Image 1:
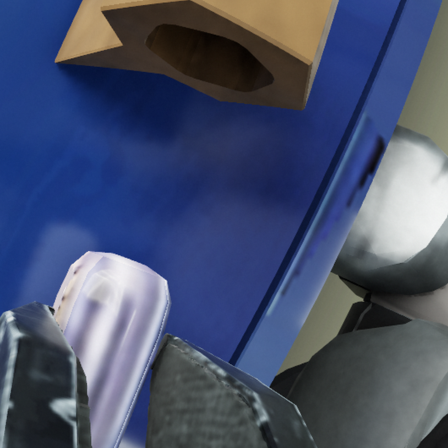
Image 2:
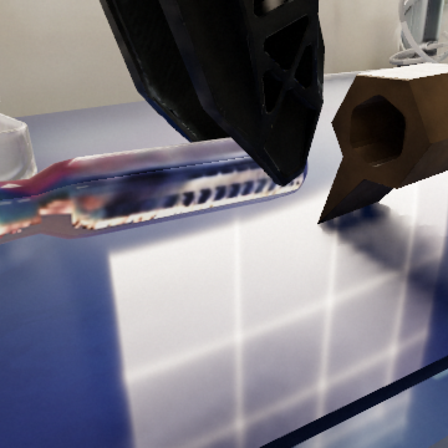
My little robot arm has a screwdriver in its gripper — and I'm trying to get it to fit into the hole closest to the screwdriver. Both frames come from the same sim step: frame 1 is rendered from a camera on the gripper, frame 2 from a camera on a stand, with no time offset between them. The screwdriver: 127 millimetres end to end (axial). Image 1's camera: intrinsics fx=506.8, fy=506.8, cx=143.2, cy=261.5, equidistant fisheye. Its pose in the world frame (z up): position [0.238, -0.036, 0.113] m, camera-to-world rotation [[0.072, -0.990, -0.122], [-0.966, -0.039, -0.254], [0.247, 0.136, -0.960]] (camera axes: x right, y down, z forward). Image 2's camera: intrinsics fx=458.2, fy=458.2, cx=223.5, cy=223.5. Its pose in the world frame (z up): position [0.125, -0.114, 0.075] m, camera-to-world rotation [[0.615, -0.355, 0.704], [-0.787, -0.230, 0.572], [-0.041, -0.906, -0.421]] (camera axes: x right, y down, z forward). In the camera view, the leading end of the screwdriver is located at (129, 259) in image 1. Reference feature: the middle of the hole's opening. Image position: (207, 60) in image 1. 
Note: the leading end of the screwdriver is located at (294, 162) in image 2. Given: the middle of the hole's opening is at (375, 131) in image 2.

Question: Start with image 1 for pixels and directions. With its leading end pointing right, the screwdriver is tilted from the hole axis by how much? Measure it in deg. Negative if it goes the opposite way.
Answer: 0

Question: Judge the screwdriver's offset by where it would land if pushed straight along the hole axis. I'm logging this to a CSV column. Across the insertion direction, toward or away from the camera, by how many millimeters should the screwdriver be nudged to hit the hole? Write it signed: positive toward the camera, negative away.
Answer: 2.6

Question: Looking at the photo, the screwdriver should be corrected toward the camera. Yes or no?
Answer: Yes

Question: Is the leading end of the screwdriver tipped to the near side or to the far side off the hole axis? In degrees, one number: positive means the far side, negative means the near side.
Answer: 4

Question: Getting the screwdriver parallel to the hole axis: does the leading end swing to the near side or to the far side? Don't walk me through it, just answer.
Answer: near side

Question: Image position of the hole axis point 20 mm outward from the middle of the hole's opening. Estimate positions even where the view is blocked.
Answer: (162, 176)

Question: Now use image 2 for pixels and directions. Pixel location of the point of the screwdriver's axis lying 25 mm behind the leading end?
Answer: (216, 176)

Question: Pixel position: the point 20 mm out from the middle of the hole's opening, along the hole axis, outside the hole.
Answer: (329, 143)

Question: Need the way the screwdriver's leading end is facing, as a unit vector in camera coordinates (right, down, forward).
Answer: [0.83, -0.20, 0.52]

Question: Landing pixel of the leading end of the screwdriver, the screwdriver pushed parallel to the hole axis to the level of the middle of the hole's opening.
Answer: (376, 140)

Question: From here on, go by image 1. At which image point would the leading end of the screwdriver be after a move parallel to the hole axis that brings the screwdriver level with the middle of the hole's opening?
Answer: (205, 65)
